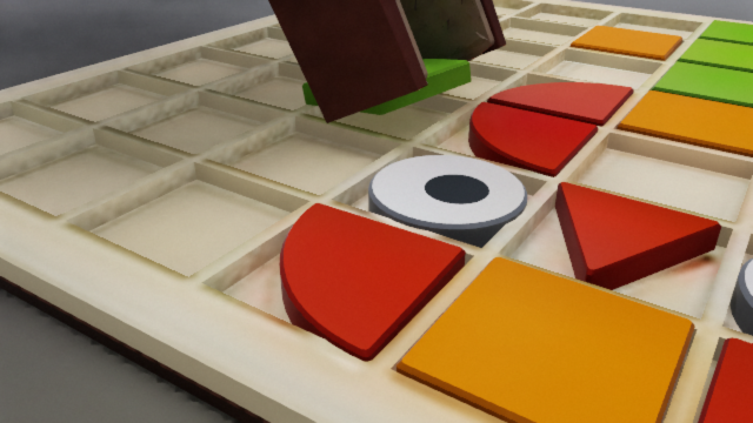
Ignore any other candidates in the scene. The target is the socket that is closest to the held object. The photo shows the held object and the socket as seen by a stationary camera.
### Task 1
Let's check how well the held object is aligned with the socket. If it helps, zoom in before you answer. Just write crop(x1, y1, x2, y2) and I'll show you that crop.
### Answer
crop(190, 0, 470, 280)
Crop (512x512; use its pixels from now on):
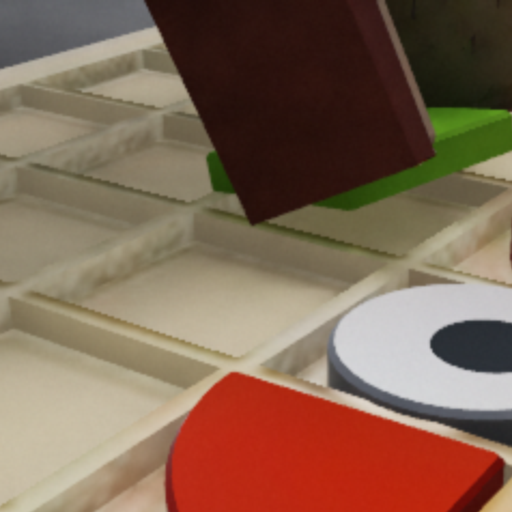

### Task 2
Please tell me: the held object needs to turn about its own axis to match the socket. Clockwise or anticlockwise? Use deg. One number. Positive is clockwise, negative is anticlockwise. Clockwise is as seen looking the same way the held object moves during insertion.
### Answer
-16

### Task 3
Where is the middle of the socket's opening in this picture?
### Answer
(361, 196)

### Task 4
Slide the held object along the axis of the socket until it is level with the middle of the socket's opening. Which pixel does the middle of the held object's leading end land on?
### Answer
(361, 198)

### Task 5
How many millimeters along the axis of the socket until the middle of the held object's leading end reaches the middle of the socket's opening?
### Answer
3.5 mm

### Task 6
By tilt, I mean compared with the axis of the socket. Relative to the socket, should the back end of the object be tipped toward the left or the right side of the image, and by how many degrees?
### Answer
Toward the right side, 9 degrees

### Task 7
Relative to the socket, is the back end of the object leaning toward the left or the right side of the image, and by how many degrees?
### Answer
Toward the left side, 9 degrees

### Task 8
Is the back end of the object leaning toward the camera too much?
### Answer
No

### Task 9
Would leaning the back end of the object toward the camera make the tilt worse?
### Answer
No

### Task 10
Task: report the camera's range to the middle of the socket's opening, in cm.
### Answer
14.6 cm
